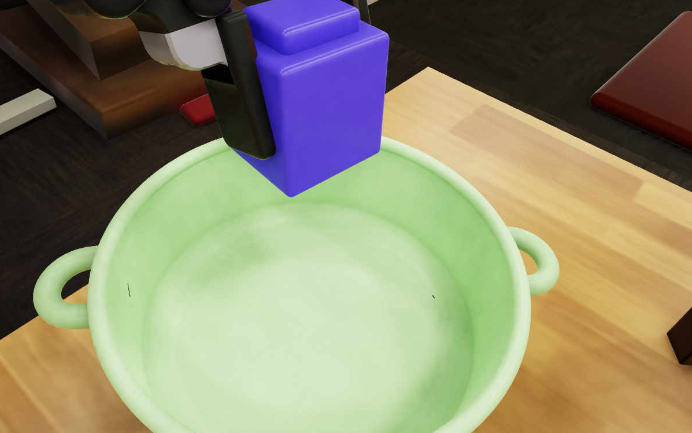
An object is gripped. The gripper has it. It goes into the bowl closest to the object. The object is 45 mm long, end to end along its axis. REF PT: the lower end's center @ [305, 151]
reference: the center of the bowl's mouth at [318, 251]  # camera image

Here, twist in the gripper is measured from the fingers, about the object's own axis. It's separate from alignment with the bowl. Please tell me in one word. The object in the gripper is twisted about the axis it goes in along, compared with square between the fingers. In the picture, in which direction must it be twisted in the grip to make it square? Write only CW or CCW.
CCW

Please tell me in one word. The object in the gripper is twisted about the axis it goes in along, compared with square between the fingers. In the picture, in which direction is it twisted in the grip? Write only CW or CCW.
CW

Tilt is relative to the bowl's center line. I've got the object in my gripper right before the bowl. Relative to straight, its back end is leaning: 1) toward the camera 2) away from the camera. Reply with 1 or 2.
2

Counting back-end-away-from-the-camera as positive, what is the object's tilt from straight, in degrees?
3 degrees

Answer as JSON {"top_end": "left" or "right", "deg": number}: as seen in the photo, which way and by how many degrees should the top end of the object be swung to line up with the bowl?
{"top_end": "right", "deg": 4}

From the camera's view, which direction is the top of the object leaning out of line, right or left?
Left

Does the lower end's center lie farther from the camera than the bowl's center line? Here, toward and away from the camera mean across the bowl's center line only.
yes

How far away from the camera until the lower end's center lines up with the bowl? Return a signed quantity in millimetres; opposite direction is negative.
-4.2

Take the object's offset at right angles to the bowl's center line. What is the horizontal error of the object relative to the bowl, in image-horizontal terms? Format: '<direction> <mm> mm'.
left 6.3 mm

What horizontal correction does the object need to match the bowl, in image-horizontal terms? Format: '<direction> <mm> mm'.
right 6.3 mm
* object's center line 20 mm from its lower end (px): [303, 95]
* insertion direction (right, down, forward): [-0.09, 0.71, 0.70]
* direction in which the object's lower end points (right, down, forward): [-0.03, 0.75, 0.66]
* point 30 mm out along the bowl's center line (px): [323, 192]
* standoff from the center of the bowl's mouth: 42.9 mm
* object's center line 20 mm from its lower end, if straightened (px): [308, 97]
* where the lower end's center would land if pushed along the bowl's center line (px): [301, 241]
